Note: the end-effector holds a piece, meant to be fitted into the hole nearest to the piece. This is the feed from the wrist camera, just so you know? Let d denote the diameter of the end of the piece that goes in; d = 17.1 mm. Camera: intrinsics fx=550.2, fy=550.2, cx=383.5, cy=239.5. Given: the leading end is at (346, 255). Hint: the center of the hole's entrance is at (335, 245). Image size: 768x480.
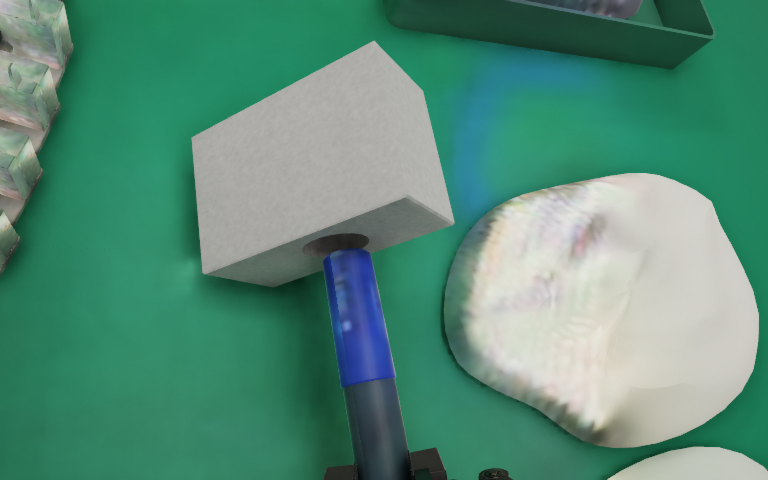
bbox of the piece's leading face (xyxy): [321, 246, 370, 263]
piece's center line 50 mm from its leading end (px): (373, 408)
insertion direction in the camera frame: [-0.18, -0.93, 0.31]
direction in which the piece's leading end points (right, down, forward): [-0.19, -0.93, 0.32]
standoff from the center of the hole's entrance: 0.28 cm
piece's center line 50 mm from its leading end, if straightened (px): (372, 408)
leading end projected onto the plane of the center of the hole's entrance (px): (344, 247)
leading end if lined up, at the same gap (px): (337, 253)
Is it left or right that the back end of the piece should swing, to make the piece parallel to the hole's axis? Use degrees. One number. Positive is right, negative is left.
0
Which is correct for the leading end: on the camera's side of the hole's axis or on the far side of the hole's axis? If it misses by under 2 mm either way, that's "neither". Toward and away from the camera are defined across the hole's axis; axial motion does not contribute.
far side
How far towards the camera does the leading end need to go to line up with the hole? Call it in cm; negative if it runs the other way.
0.33
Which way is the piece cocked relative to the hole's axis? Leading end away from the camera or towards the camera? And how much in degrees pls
0°
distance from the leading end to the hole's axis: 0.44 cm
